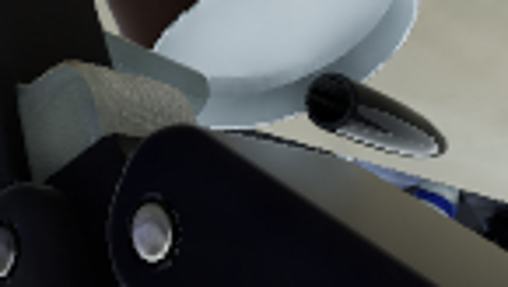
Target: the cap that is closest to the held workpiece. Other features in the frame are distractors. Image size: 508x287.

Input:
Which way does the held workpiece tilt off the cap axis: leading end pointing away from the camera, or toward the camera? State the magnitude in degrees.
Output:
Toward, 2.0°
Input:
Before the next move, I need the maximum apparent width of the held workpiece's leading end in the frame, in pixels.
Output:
50 px
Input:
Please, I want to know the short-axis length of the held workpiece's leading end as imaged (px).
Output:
35 px
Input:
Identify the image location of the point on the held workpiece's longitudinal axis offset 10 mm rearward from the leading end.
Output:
[151, 78]
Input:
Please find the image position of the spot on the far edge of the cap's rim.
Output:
[310, 93]
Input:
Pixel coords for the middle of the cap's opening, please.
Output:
[328, 100]
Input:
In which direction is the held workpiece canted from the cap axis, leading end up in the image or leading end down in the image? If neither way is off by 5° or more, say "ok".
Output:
ok
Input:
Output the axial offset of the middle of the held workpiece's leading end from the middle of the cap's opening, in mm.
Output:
44 mm
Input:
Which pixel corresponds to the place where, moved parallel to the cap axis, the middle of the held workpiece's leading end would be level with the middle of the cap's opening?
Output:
[327, 142]
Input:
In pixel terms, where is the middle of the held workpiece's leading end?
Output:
[190, 94]
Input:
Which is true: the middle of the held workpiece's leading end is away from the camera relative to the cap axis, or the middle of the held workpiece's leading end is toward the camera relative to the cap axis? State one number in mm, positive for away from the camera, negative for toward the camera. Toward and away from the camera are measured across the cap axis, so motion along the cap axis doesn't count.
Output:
-3
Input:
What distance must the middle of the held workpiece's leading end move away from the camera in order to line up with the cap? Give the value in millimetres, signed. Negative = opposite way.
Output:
3
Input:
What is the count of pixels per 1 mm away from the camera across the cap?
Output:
3.9
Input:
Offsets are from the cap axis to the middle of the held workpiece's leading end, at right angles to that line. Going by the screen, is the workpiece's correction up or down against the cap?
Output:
The correction is up on the screen.
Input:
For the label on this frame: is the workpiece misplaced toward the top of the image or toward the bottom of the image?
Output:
Bottom
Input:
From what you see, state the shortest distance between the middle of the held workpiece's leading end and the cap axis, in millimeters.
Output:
9 mm
